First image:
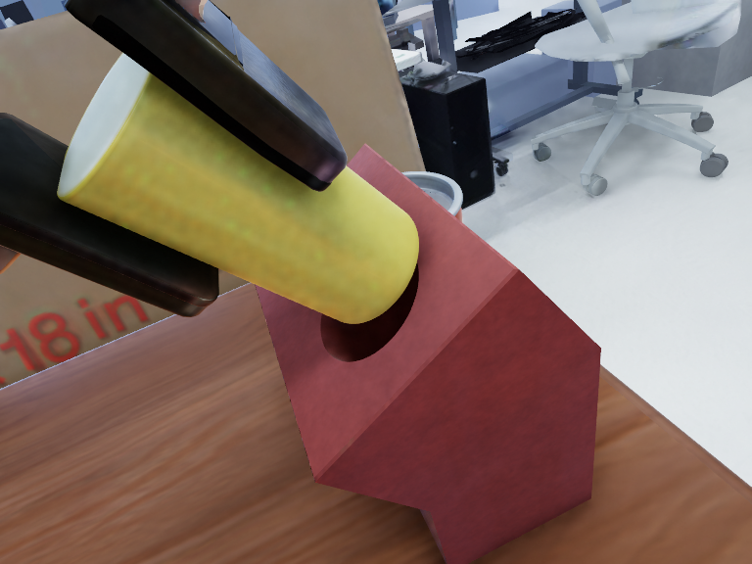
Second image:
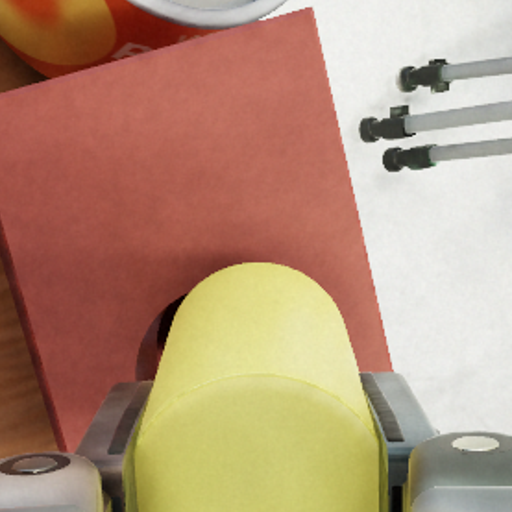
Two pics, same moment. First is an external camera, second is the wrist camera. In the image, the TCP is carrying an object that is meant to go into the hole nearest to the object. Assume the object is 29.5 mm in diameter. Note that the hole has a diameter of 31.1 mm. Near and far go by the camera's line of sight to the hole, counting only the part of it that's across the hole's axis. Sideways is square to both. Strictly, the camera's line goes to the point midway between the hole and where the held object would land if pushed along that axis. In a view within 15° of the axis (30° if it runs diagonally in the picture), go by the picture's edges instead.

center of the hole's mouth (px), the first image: [366, 298]
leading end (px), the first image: [367, 263]
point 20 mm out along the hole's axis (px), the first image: [301, 258]
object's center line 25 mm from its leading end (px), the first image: [285, 215]
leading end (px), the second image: [257, 350]
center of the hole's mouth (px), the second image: [226, 376]
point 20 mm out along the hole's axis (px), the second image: [221, 399]
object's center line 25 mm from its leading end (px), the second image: [257, 399]
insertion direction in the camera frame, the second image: [0.06, -0.21, 0.98]
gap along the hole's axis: 4 mm
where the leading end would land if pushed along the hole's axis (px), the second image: [257, 347]
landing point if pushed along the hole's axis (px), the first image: [378, 271]
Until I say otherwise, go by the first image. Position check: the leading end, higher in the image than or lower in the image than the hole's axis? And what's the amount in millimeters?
7 mm higher
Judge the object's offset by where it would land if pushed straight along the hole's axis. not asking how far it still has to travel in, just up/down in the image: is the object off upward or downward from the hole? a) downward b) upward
b
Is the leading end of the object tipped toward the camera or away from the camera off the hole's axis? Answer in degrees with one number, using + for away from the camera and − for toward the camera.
7
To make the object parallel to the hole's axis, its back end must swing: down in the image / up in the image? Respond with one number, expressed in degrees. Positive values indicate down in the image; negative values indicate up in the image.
-3
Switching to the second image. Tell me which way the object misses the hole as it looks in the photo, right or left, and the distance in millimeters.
Right, 5 millimeters
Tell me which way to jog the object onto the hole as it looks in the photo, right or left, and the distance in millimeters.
Left, 5 millimeters
